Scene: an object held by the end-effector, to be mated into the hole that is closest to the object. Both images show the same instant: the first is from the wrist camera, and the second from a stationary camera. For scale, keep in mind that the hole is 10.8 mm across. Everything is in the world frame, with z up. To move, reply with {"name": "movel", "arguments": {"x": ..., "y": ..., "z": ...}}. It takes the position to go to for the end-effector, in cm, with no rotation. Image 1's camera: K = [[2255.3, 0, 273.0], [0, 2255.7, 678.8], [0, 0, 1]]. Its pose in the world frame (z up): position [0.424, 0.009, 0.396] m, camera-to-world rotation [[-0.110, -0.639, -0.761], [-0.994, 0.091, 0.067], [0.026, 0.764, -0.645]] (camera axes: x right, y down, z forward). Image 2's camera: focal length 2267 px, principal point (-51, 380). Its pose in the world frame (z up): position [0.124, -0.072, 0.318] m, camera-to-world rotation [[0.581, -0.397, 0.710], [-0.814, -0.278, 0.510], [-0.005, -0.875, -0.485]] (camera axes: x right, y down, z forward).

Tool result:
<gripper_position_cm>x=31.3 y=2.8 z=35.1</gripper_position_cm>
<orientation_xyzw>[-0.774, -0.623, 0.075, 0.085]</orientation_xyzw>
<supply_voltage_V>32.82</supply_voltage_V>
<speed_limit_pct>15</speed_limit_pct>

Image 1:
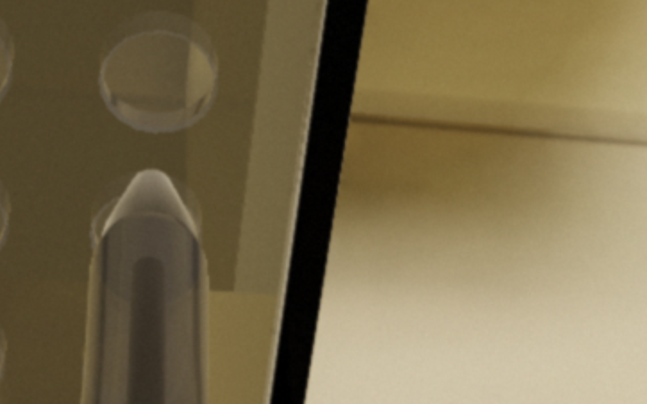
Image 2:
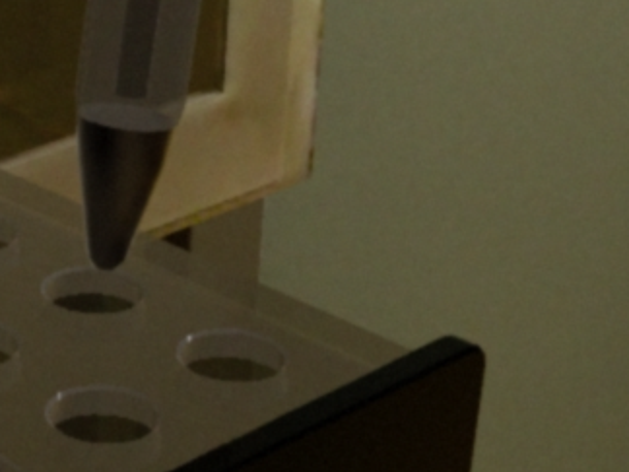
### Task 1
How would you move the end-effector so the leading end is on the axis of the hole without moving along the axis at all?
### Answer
{"name": "movel", "arguments": {"x": 31.3, "y": 2.7, "z": 35.1}}
